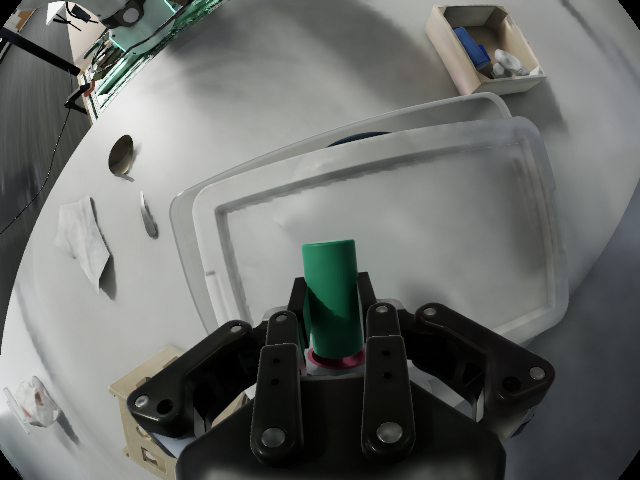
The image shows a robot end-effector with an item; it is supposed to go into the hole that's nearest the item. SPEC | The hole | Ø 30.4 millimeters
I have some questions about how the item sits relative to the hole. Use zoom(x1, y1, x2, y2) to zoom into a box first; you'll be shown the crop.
zoom(200, 200, 410, 410)
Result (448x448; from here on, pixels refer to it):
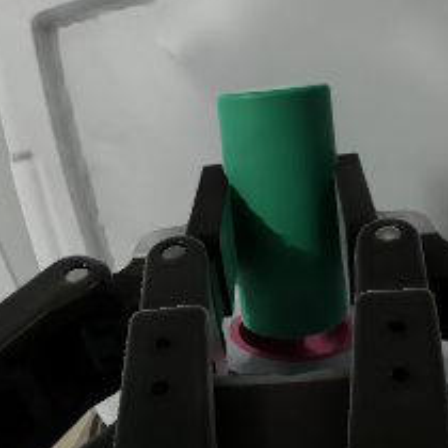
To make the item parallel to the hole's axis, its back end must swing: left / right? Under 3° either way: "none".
right
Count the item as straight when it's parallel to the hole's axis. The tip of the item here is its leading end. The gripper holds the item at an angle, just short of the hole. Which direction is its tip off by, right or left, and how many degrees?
Right, 6 degrees
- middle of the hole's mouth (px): (294, 329)
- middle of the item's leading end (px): (294, 315)
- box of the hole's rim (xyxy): [238, 307, 350, 356]
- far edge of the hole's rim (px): (295, 307)
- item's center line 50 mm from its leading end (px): (277, 133)
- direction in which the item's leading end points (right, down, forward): [0.10, 0.99, 0.03]
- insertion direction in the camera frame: [-0.01, 1.00, 0.04]
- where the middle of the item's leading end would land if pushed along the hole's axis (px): (294, 329)
